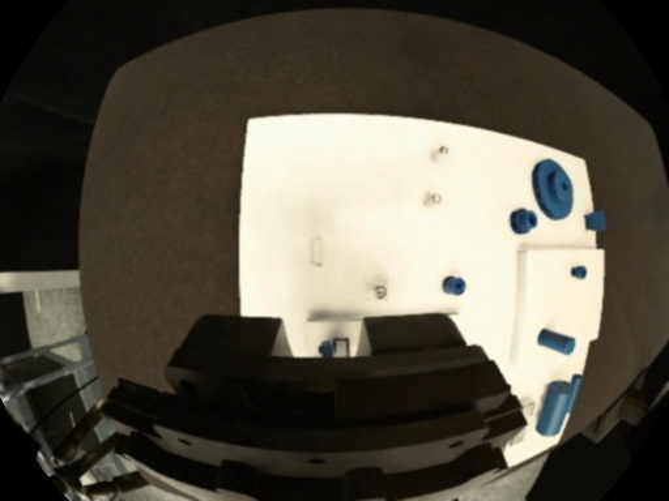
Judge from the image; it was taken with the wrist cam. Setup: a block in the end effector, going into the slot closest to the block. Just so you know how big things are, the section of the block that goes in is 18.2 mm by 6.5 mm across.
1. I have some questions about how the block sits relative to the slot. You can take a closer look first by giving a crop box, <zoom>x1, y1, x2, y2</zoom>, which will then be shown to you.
<zoom>260, 270, 400, 410</zoom>
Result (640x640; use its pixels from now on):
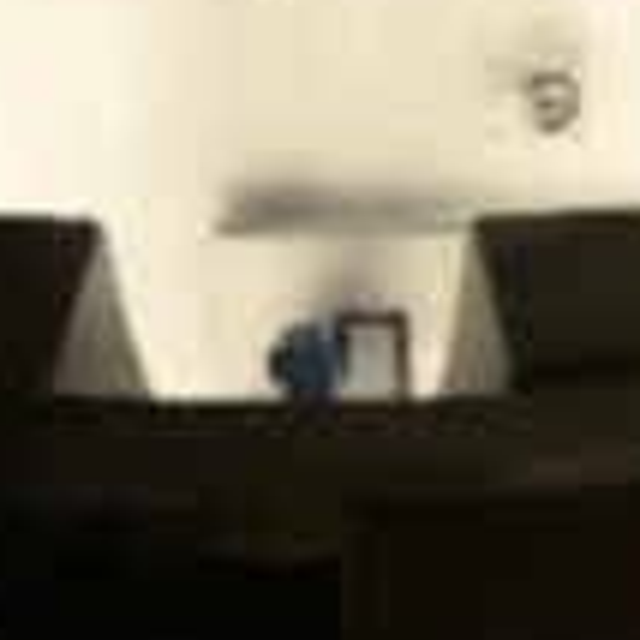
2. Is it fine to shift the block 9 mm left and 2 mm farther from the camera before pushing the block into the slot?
Not yet. That move goes the wrong way. Tilt the block's back end 3.9 degrees closer to the camera, pivoting on its leading end. Roll it 9.4 degrees clockwise, as seen from its back end. Move the block 9 mm right and 2 mm farther from the camera. Then push it straight in.
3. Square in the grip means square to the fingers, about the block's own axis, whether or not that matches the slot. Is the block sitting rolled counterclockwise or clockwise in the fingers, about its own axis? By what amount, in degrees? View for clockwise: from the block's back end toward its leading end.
9.3 degrees counterclockwise
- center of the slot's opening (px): (372, 381)
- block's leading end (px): (311, 377)
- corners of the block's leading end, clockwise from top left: (279, 328), (322, 321), (343, 425), (301, 431)
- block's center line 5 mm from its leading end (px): (312, 391)
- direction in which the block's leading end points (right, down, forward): [-0.03, -0.03, 1.00]
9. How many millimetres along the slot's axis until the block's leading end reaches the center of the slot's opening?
Can't tell exactly from this far: about 0 to 6 mm. A closer look would settle it.
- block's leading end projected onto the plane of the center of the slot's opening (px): (312, 368)
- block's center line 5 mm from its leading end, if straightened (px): (311, 389)
